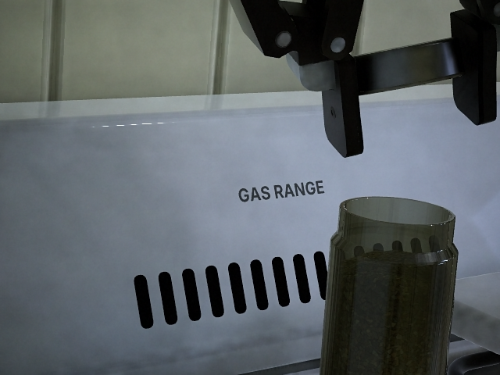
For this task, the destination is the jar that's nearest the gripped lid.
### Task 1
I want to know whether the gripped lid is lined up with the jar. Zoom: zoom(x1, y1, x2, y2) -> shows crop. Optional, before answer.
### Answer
zoom(200, 0, 500, 300)
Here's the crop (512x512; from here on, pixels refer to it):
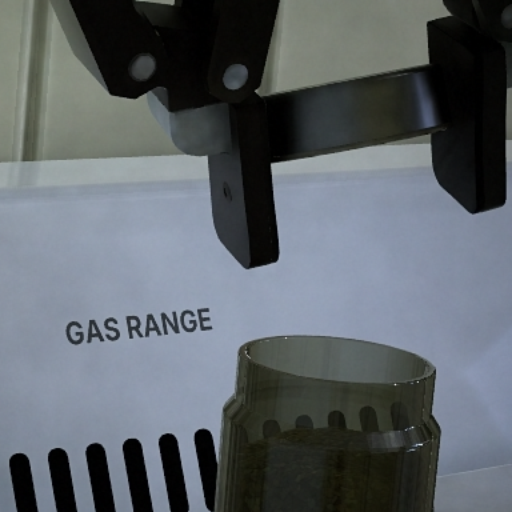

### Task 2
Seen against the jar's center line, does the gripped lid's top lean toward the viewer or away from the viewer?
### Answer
Away

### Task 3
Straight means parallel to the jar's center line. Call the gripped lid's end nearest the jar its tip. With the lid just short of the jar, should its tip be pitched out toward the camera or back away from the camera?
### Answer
Back away from the camera

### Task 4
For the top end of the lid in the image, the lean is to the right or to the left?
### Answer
left

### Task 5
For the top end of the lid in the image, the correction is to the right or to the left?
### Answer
right

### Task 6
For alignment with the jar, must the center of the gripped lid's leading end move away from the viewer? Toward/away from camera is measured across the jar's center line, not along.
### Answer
No

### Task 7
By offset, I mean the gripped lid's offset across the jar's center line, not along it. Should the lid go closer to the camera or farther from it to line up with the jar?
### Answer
Closer
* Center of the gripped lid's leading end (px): (344, 147)
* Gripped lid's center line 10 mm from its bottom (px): (335, 99)
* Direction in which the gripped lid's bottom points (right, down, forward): [0.19, 0.98, 0.09]
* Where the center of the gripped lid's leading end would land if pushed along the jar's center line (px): (325, 337)
